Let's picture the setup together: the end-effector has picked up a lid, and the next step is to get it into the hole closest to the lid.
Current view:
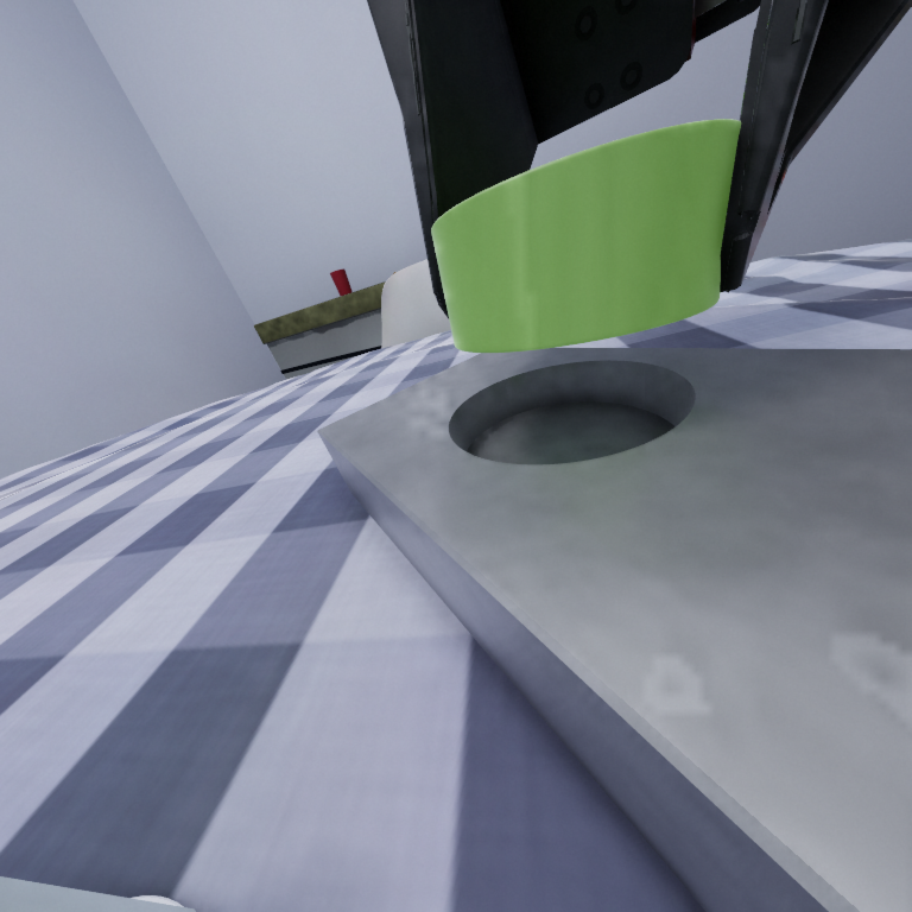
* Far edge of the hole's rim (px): (554, 365)
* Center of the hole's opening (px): (555, 400)
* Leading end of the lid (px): (568, 321)
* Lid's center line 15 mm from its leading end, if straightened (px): (561, 238)
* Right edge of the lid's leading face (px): (708, 295)

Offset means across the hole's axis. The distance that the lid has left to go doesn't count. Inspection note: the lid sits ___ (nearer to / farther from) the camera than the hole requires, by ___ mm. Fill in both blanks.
Farther from, 1.8 mm

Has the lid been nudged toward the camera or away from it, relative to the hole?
Away from it

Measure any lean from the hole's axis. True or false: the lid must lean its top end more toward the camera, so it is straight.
True

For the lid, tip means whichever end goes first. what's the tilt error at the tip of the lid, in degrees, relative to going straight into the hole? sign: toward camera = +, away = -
+3°
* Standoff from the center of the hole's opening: 16.9 mm
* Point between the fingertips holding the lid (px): (546, 258)

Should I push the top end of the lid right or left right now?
Left

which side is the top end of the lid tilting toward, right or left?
right
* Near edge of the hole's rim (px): (557, 463)
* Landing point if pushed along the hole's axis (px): (574, 394)
